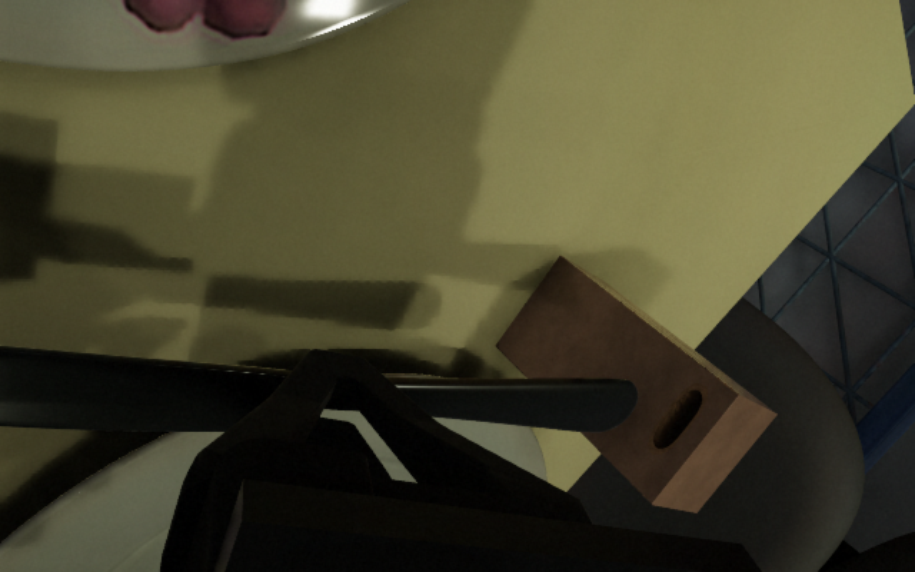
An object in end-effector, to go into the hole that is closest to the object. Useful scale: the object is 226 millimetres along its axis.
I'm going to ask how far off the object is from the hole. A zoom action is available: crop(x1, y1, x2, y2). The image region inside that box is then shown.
crop(500, 250, 800, 550)
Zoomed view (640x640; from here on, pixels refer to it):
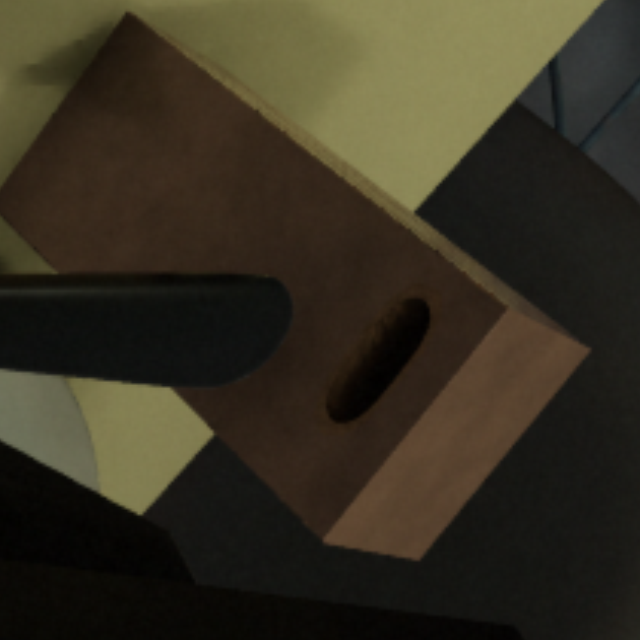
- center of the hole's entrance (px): [377, 360]
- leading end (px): [283, 334]
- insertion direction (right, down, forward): [0.64, 0.29, 0.71]
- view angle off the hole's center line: 26°
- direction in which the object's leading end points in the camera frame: [0.83, 0.12, 0.55]
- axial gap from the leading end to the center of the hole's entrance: 25.0 mm
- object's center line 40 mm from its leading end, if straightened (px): [143, 281]
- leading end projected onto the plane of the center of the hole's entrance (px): [355, 361]

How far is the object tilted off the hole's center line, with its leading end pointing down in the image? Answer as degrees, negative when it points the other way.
-13

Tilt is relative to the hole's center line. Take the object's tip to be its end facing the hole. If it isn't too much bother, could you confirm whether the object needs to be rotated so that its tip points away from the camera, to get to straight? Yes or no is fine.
Yes

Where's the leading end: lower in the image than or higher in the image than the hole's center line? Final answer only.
lower

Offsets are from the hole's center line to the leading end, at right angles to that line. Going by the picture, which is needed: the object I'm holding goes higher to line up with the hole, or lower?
higher

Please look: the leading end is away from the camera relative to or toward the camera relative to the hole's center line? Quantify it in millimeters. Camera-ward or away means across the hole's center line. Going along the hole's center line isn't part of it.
away, 3.5 mm

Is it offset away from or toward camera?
Away
